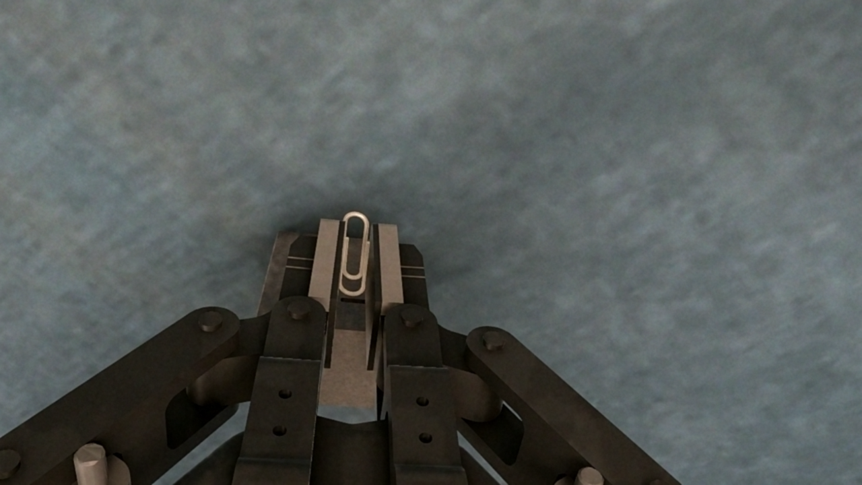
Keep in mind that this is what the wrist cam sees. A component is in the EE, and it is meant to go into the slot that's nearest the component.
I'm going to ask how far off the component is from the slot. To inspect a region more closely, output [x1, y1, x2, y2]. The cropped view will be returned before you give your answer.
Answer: [300, 190, 440, 330]
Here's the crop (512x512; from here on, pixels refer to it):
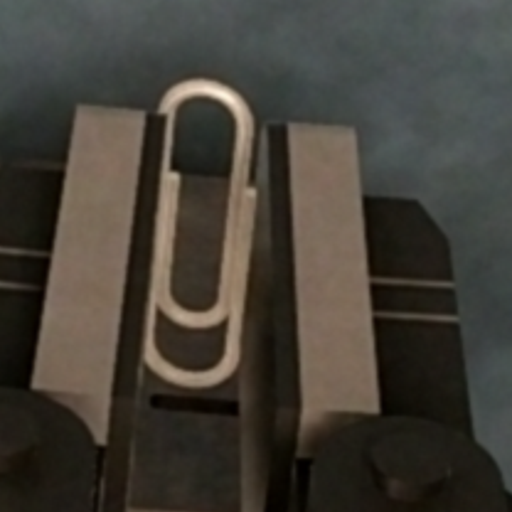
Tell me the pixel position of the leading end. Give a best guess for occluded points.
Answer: (184, 384)
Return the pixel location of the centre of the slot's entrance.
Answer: (204, 405)
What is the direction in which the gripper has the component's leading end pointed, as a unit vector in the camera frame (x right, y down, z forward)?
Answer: [-0.14, 0.82, 0.55]
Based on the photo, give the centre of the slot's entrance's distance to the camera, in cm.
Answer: 23.1 cm
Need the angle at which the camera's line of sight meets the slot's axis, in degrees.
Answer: 52.1°
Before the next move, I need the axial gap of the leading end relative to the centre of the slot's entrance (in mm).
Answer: 5.4 mm
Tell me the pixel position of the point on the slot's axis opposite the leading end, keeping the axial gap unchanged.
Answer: (209, 353)
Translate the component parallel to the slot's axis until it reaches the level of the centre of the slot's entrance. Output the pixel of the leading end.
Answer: (179, 436)
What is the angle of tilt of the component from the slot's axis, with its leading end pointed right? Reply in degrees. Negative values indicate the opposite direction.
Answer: -0.4
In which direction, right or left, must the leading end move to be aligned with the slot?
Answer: right
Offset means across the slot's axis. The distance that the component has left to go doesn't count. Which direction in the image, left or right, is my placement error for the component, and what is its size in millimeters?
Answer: Left, 1.7 mm
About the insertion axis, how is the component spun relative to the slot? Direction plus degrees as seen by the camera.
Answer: CW 9.8°
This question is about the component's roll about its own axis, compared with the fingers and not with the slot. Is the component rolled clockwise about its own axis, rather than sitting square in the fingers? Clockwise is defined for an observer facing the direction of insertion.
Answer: yes
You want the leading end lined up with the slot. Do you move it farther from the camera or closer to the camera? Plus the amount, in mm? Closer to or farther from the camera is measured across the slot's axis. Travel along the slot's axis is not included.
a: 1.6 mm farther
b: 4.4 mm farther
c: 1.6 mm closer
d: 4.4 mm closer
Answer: b
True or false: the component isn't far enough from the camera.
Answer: True
